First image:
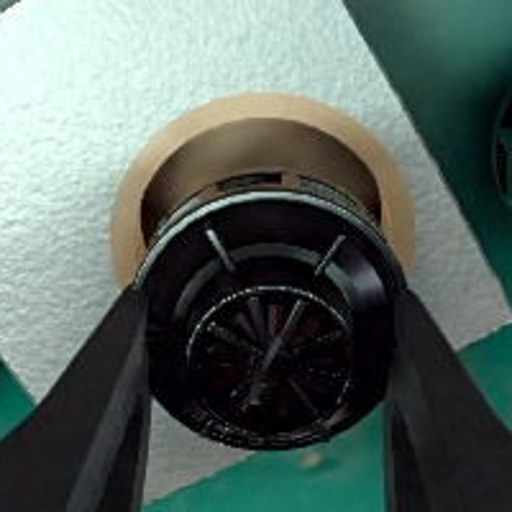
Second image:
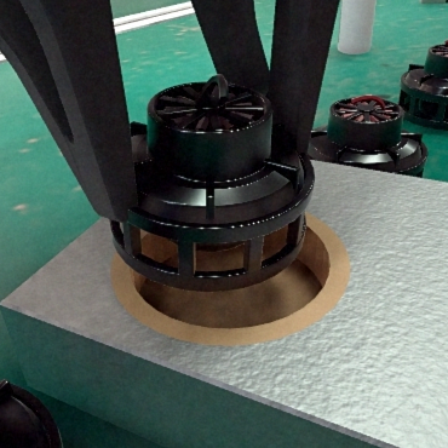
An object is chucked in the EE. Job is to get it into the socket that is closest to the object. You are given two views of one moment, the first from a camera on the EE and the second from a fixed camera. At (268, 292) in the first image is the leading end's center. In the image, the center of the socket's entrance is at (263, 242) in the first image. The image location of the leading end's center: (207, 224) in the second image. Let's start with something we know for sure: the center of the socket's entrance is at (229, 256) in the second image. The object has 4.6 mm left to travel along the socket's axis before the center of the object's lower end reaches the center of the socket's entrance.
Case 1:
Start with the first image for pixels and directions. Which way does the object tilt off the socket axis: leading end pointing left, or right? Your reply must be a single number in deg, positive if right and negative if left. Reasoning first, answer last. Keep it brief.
Leading end at (268, 292)
30 mm back along its center line: (271, 379)
If it were straight, that would be at (276, 397)
The difference has a component of 3.2 px left
At about 8.33 px/mm, that's 3.2 / 8.33 = 0.4 mm
Its back end leans asin(0.4 / 30) = 1° that way, so its leading end points right
=> +1
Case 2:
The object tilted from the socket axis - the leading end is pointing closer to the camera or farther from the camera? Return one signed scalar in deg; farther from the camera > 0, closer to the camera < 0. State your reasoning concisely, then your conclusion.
If it were straight, the object would be seen about 25° from end-on
It's seen about 20° from end-on
Its back end leans 25 - 20 = 5° closer to the camera, so its leading end points farther from the camera
=> +5
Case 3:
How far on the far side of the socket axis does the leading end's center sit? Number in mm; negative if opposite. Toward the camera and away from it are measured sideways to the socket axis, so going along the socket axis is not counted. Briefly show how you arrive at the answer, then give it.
The first image: leading end at (268, 292), socket at (263, 242)
The second image: leading end at (207, 224), socket at (229, 256)
Let g be the gap along the axis, d the offset away from the first image's camera, and s the offset to the right in the first image
s ≈ 0.3 mm
In the first image it looks 7.4 mm out along the axis: 0.38 g + 0.92 d = 7.4
In the second image it looks 6.5 mm out along the axis: 0.79 g + 0.48 d - 0.37 s = 6.5
Solving: g = 4.6 mm, d = 6.1 mm
=> +6.1
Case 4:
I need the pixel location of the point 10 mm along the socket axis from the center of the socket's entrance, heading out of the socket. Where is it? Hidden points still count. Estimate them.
(264, 269)
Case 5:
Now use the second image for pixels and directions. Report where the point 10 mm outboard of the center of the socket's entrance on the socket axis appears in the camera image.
(227, 214)
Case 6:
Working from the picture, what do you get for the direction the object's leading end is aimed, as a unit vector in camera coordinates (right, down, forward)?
[-0.02, 0.81, 0.58]
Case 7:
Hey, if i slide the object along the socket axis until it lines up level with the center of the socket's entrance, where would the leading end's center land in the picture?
(209, 243)
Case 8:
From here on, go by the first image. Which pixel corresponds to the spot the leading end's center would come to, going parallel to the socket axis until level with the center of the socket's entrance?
(267, 279)
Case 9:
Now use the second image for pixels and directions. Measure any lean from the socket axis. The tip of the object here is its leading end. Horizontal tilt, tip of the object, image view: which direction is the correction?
Right
